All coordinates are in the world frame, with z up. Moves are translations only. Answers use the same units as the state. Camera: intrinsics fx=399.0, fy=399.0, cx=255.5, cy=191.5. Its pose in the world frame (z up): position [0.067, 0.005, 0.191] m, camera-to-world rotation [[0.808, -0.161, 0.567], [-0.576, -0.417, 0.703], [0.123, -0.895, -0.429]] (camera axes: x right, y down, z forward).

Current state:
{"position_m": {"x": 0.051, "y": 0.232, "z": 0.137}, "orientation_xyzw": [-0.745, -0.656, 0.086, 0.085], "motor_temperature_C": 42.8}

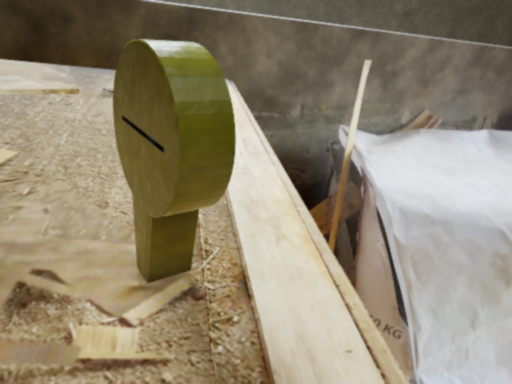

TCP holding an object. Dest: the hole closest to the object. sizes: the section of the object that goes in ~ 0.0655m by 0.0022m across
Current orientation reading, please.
[-0.745, -0.656, 0.086, 0.085]
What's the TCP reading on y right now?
0.232 m
